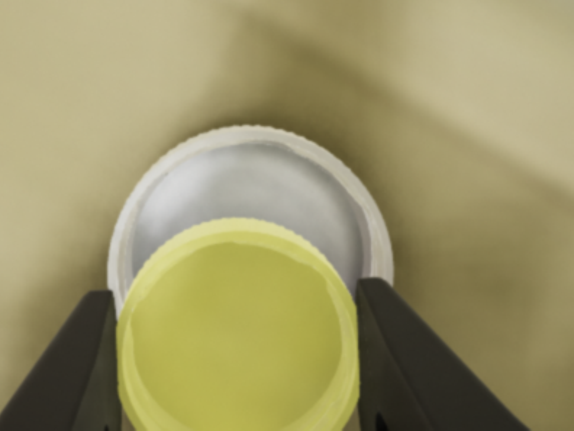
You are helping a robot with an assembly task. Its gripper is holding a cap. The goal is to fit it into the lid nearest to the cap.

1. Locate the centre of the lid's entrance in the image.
(250, 273)
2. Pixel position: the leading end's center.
(237, 330)
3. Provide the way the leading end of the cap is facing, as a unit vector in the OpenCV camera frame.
[-0.01, -0.03, 1.00]
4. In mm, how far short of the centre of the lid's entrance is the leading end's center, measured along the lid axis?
Unclear when looking along the axis: about 0 to 11 mm. A look from the side would help.
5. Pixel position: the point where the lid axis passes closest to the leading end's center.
(254, 291)
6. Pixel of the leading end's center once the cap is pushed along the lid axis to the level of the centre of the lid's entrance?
(234, 309)
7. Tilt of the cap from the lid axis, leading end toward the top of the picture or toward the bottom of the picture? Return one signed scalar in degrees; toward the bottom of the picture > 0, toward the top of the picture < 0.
0
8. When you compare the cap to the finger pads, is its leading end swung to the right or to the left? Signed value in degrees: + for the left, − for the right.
0
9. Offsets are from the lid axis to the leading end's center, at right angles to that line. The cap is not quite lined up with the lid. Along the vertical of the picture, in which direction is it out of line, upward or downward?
Downward
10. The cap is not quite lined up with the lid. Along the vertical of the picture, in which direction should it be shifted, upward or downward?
Upward
